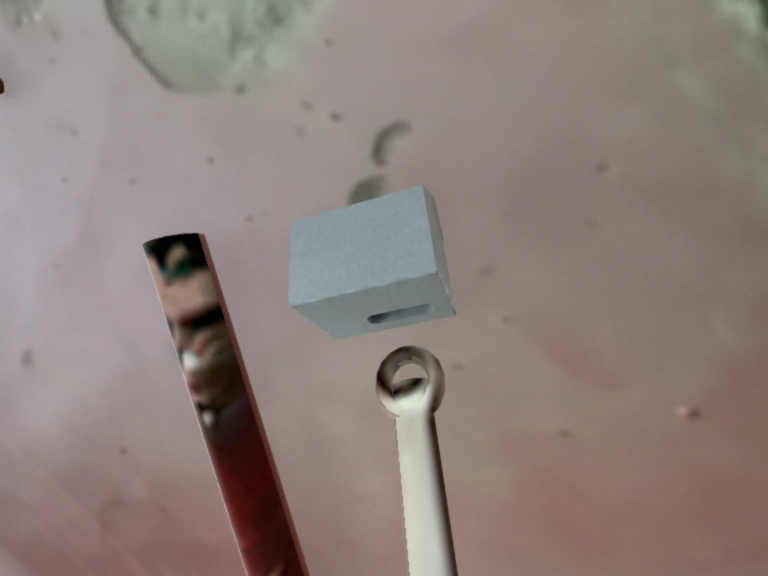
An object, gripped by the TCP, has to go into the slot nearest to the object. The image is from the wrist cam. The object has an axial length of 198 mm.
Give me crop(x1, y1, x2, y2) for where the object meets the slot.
crop(250, 196, 630, 576)
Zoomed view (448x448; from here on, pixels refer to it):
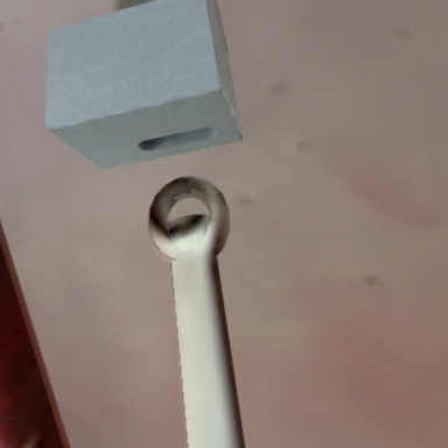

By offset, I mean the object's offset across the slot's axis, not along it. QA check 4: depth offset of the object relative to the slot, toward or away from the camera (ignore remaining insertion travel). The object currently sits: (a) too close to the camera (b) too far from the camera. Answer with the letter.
a

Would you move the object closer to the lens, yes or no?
No

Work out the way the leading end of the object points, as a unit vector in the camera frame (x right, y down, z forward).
[-0.07, -0.82, 0.57]

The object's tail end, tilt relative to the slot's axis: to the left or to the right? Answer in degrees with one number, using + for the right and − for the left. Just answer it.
0

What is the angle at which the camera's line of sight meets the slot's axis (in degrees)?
66°

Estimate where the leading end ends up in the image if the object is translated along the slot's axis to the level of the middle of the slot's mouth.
[176, 130]

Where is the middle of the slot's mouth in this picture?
[177, 139]

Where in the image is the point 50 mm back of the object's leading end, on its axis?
[201, 345]

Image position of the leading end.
[181, 176]

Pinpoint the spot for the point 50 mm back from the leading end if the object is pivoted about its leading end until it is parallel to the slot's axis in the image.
[201, 347]

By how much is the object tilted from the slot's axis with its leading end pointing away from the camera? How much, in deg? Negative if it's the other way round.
7
